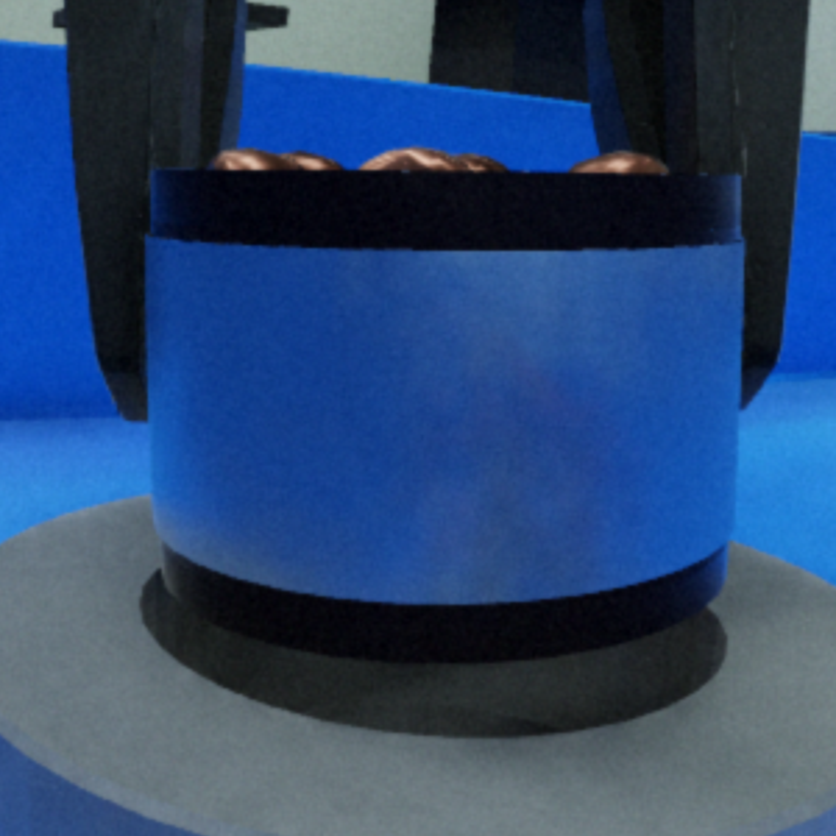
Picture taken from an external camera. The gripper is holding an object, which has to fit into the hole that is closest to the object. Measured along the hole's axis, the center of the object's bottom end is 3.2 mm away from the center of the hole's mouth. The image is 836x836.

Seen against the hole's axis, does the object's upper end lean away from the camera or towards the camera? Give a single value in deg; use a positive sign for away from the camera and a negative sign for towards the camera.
1

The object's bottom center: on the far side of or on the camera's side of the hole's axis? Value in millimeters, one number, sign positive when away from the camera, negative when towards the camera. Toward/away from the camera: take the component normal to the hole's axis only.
0

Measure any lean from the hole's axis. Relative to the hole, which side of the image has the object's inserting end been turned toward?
Right

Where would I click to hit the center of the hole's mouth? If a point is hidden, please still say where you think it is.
(434, 608)

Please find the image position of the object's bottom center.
(444, 559)

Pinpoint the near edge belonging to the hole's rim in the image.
(424, 736)

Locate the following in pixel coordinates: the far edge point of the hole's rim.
(441, 524)

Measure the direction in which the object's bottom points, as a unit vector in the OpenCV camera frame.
[-0.01, 1.00, 0.07]

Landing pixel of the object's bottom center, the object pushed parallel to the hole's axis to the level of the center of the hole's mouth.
(440, 607)

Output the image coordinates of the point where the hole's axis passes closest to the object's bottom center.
(438, 559)

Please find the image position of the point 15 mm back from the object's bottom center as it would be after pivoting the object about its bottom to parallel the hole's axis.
(463, 321)
